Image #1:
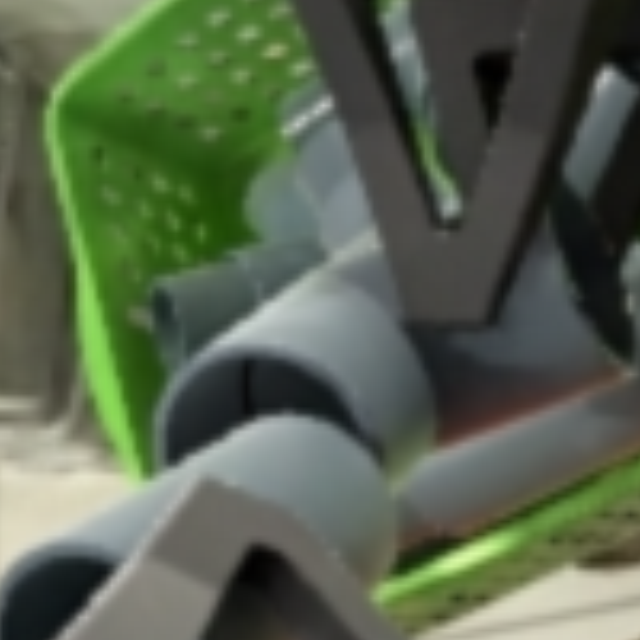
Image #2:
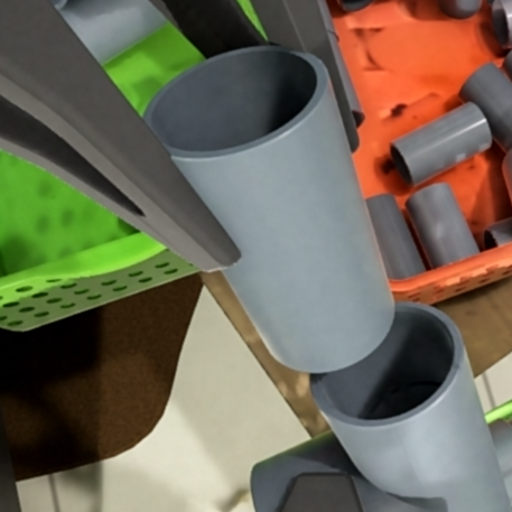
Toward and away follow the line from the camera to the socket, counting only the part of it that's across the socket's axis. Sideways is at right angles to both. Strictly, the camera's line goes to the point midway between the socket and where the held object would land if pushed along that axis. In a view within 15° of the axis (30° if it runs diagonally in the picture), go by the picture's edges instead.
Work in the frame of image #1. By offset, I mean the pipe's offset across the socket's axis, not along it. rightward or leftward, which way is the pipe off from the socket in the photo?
rightward

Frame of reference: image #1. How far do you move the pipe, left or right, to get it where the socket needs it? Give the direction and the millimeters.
10.2 mm left

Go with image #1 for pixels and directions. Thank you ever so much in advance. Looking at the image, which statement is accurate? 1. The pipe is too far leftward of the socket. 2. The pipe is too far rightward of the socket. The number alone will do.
2

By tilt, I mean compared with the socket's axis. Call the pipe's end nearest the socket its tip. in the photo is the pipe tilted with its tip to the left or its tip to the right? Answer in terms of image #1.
right

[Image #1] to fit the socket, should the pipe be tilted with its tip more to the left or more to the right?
left

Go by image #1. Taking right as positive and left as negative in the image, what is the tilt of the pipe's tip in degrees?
5.5°

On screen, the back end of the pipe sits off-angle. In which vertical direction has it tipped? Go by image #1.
Up

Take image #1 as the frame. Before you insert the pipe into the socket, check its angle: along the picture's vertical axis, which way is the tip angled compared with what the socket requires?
Down

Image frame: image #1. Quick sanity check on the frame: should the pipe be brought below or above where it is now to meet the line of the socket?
Above

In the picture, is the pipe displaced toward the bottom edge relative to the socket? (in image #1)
Yes

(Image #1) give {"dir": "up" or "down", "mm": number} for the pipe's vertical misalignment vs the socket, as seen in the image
{"dir": "down", "mm": 2.8}
